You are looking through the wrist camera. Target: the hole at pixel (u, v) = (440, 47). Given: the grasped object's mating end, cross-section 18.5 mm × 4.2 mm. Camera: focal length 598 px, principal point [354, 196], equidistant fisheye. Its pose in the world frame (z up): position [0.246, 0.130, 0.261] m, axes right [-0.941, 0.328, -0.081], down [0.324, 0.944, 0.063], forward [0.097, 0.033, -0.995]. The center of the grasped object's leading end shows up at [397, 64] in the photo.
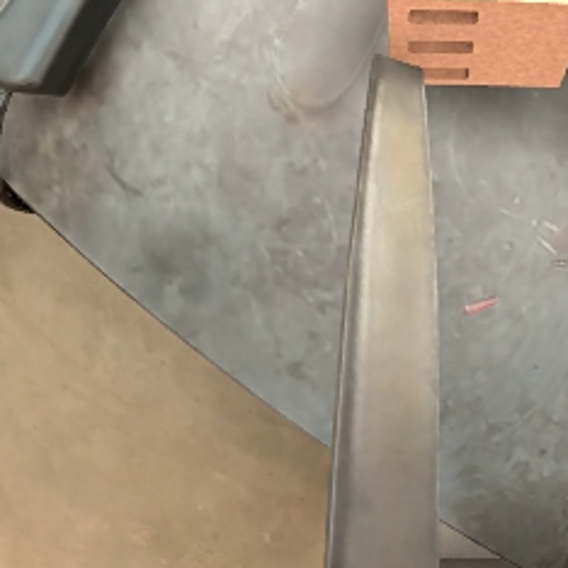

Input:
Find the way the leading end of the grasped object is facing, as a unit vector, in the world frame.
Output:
[-0.25, -0.70, -0.67]
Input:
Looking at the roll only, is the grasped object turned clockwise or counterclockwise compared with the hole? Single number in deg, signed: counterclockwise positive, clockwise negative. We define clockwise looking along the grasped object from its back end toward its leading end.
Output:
-21
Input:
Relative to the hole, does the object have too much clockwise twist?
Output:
Yes.
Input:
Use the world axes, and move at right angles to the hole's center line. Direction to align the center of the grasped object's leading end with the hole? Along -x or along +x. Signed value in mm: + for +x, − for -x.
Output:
-13.2
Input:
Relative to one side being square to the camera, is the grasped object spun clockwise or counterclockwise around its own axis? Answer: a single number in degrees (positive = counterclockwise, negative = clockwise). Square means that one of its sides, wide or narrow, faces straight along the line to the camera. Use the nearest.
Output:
-20
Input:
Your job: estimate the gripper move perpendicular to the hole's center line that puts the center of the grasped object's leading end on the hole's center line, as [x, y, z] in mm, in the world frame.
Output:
[-13.2, 5.5, -1.5]
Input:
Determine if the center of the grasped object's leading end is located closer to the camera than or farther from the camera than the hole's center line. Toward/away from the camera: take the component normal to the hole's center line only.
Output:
closer
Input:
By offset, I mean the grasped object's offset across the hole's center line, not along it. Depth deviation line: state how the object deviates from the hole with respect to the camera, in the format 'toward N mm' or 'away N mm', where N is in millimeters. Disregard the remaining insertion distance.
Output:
toward 2.1 mm
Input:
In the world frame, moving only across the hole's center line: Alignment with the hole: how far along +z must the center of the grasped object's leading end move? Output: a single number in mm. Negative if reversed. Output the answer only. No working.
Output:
-1.5
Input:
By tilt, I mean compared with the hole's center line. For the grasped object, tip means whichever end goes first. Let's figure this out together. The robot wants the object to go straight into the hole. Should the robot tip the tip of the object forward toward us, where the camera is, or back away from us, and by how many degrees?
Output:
Forward toward us, 15 degrees.
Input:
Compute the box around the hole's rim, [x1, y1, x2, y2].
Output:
[408, 40, 474, 54]
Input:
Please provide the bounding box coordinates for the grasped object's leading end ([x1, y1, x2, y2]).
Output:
[370, 52, 423, 76]
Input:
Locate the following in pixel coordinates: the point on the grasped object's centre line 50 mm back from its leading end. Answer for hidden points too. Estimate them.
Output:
[394, 185]
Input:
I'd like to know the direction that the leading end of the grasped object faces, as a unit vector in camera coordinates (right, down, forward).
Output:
[0.06, -0.78, 0.62]
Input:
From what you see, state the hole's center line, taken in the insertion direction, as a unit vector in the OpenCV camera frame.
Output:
[0.05, -0.92, 0.39]
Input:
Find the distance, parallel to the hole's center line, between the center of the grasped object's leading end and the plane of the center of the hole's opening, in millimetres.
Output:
8.6 mm
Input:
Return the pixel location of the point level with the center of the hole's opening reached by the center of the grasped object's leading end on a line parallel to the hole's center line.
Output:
[397, 43]
